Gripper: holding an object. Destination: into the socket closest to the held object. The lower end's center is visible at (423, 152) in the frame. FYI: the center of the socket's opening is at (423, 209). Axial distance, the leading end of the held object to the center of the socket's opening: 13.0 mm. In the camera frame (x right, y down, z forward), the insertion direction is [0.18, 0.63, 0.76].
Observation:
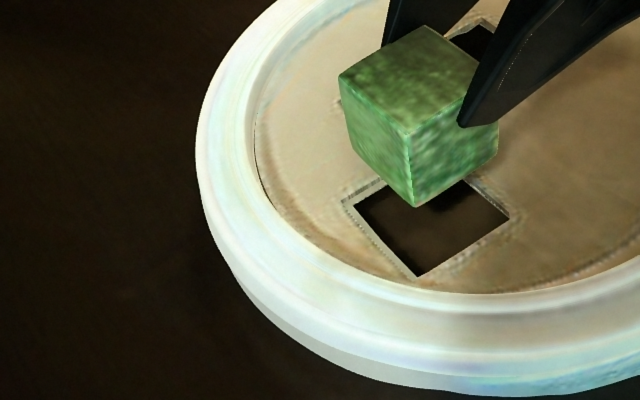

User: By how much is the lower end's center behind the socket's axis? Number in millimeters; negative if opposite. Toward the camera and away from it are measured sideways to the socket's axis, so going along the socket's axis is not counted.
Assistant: 9.7
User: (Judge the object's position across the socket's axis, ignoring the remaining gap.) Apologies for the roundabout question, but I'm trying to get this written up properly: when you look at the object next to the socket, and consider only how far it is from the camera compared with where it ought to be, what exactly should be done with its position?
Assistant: Move it closer to the camera
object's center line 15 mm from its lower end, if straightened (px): (418, 114)
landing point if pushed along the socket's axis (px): (426, 182)
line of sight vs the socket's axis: 39°
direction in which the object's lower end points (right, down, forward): [0.17, 0.61, 0.77]
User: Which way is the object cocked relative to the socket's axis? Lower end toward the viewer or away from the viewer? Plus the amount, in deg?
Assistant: 1° away
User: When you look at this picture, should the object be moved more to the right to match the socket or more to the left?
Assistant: left
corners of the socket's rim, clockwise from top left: (337, 202), (431, 144), (514, 216), (413, 284)
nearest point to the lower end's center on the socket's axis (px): (419, 179)
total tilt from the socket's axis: 1°
